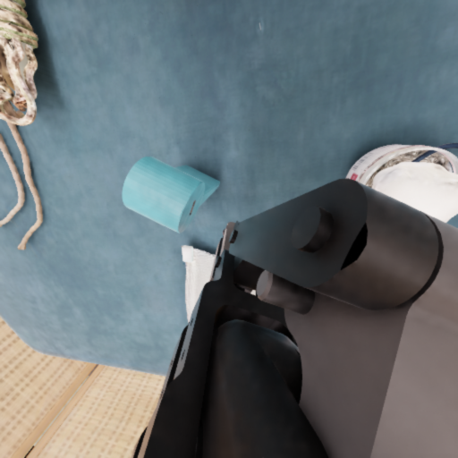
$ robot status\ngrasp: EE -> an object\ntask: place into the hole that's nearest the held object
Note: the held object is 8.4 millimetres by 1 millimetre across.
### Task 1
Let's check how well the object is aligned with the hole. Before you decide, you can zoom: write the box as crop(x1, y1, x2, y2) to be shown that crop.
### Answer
crop(170, 180, 270, 280)
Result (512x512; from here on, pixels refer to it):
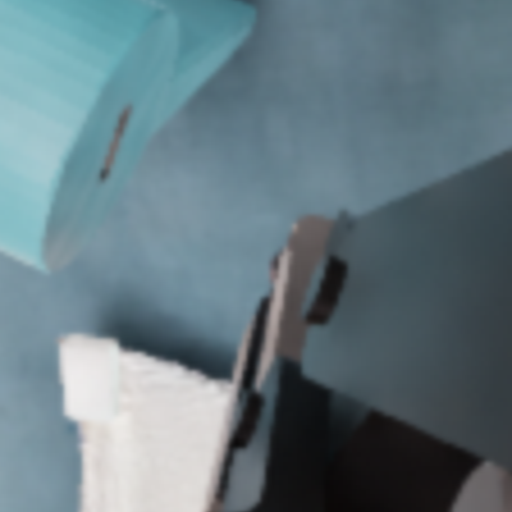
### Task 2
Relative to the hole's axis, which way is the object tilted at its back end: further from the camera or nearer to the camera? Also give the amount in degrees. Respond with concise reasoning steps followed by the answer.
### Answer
If it were straight, the object would be seen about 88° from end-on
It's seen about 88° from end-on
Its back end leans 88 - 88 = 0°
Answer: 0°
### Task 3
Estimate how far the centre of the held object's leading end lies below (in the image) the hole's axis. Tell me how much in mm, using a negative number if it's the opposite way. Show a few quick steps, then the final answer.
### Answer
Leading end at [272, 260], hole at [114, 144]
Gap along the axis ≈ 25.2 mm
Pushed straight in, it lands at [99, 175]
Its miss has a component of 34.3 px toward the bottom of the picture
Scale that way ≈ 7.65 px/mm
Offset = 34.3 / 7.65 = 4.5 mm
Answer: 4.5
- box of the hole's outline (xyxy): [97, 104, 132, 185]
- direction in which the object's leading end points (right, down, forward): [-0.90, -0.43, 0.02]
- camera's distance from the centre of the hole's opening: 13.0 cm
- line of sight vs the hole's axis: 77°
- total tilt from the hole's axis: 1°
